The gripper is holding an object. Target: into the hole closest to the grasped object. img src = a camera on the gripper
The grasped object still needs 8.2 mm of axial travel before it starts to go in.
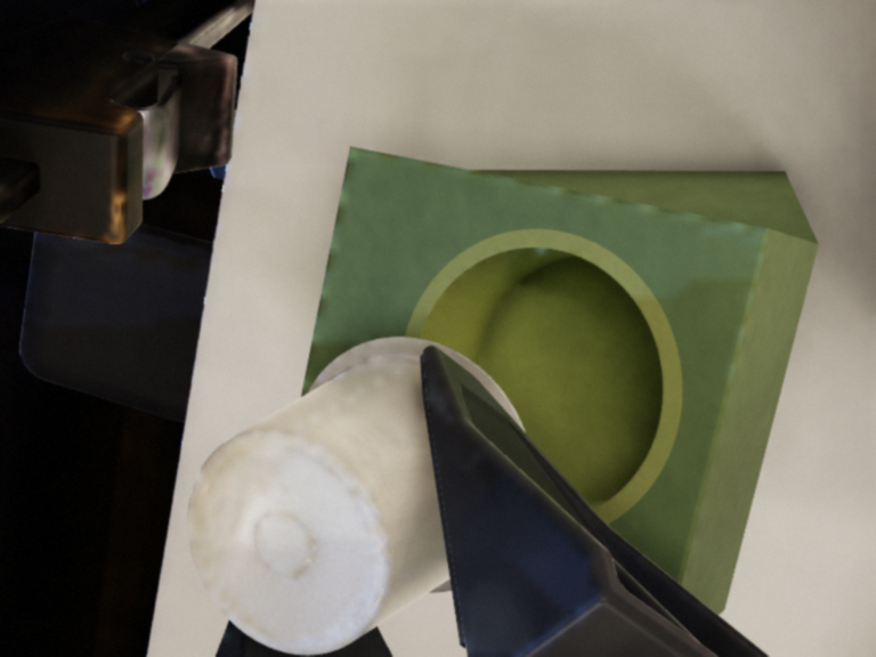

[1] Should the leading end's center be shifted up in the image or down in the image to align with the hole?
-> Up

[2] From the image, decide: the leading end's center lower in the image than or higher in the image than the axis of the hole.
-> Lower

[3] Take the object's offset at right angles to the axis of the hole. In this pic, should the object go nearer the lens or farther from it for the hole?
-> Nearer

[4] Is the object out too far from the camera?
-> Yes

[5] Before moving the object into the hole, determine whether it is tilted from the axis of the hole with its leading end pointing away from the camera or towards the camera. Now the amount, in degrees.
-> Away, 5°

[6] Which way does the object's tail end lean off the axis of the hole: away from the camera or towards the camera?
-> Towards

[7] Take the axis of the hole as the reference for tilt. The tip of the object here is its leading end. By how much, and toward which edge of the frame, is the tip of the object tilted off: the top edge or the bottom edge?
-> 10° toward the top edge

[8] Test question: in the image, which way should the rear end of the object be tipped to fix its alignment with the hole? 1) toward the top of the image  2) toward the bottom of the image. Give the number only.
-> 1
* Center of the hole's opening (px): x=529, y=384
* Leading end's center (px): x=409, y=466
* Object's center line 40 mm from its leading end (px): x=298, y=534
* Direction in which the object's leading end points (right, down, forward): [0.41, -0.15, 0.90]
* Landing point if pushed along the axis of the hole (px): x=431, y=461
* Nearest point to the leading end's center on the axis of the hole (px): x=510, y=386
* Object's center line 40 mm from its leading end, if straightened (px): x=274, y=495
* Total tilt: 11°
